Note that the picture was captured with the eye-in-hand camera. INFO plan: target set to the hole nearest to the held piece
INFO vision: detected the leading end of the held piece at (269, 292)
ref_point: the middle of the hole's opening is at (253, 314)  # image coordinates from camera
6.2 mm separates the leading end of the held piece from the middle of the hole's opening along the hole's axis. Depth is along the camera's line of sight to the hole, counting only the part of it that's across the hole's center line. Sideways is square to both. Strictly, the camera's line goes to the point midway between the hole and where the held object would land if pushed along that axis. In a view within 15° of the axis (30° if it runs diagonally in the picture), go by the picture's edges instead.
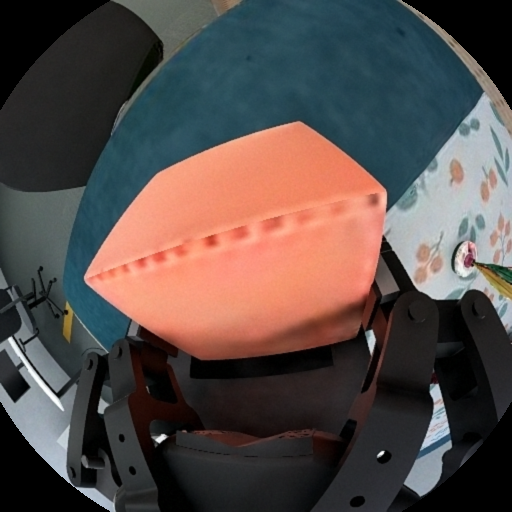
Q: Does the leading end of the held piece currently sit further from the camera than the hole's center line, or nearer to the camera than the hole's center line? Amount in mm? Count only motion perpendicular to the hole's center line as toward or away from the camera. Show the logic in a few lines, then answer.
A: Leading end at (269, 292), hole at (253, 314)
Gap along the axis ≈ 6.2 mm
Pushed straight in, it lands at (272, 298)
Its miss has a component of 2.9 px further from the camera
Scale that way ≈ 1.56 px/mm
Offset = 2.9 / 1.56 = 1.9 mm
Answer: 1.9 mm further
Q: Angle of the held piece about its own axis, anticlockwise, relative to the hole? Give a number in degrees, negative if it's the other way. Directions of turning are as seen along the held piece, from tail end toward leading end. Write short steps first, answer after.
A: Across its leading end, its midline runs from (206, 304) to (338, 276)
Matched to the hole, that would run from (206, 304) to (338, 276)
So it's rolled about 0°
Answer: 0
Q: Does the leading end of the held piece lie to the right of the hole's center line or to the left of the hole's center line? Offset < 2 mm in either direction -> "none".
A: Right
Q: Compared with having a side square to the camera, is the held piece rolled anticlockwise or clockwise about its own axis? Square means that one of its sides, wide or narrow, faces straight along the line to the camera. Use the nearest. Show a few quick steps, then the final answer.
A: Across its leading end, its midline runs from (206, 304) to (338, 276)
Square to the camera, that would run from (207, 322) to (329, 260)
So it's rolled about 18° clockwise
Answer: Clockwise
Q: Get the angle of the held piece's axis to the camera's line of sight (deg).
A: 35
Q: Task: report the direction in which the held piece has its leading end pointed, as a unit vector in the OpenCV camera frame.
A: [0.31, 0.66, 0.69]
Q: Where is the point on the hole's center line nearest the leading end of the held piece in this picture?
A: (249, 309)
